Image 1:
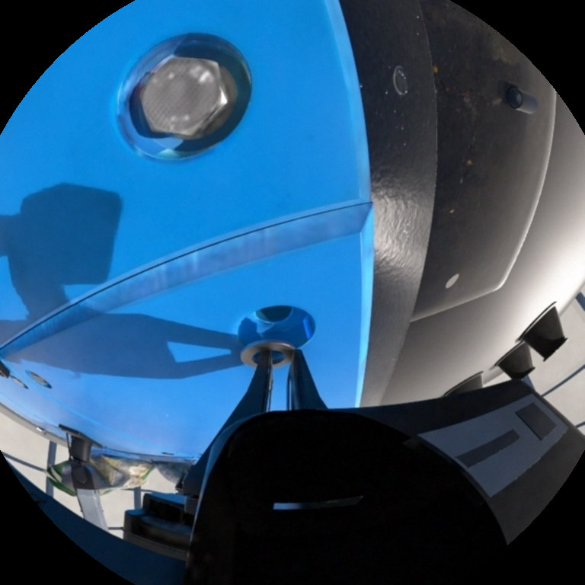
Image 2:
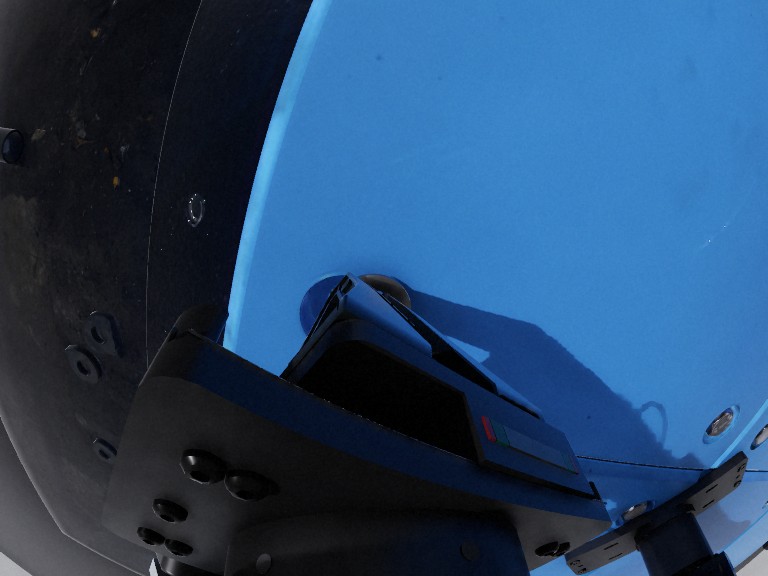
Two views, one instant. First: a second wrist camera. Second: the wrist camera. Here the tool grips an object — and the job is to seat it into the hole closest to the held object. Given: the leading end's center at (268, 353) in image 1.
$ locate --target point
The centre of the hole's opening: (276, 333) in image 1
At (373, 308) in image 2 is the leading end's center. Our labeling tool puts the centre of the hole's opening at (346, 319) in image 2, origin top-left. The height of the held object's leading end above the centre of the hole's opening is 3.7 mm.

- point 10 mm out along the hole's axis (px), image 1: (279, 349)
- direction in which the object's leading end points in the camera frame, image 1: [-0.14, -0.72, 0.68]
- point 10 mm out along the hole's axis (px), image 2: (343, 332)
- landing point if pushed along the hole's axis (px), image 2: (374, 304)
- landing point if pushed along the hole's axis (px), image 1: (267, 347)

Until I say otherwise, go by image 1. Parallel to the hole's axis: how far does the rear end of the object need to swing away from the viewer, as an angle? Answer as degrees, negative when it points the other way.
-3.4

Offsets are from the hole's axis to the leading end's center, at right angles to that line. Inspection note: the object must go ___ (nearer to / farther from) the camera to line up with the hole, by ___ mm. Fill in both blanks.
Nearer to, 12.8 mm

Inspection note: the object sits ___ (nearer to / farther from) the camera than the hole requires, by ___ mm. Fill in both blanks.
Farther from, 12.8 mm

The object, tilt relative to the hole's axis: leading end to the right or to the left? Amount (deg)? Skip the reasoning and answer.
right, 1.3°

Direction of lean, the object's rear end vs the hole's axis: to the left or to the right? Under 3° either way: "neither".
neither

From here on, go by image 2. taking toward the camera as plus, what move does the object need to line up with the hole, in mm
-9.9 mm

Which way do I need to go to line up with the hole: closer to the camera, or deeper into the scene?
Deeper into the scene.
